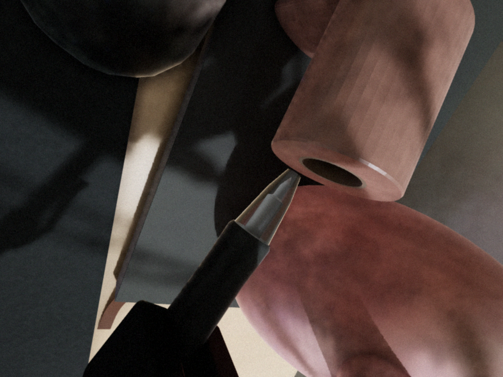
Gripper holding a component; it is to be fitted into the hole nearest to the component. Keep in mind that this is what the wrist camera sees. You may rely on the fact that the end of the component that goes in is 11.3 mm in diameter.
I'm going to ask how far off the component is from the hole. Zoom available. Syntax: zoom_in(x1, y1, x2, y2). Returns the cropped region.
zoom_in(160, 50, 460, 350)
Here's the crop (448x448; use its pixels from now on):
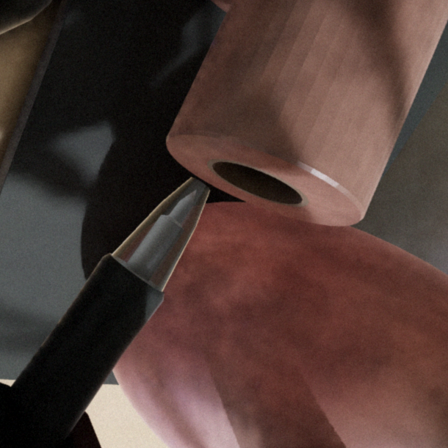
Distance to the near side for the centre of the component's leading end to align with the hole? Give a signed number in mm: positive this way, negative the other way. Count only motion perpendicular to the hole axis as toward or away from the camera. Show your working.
Leading end at (200, 184), hole at (255, 183)
Gap along the axis ≈ 4.9 mm
Pushed straight in, it lands at (213, 156)
Its miss has a component of 8.8 px to the near side
Scale that way ≈ 1.63 px/mm
Offset = 8.8 / 1.63 = 5.4 mm
So: -5.4
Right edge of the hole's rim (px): (300, 202)
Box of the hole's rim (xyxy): [212, 161, 302, 204]
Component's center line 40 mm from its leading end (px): (47, 397)
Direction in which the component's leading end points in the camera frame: [0.58, -0.81, 0.05]
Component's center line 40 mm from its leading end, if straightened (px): (87, 425)
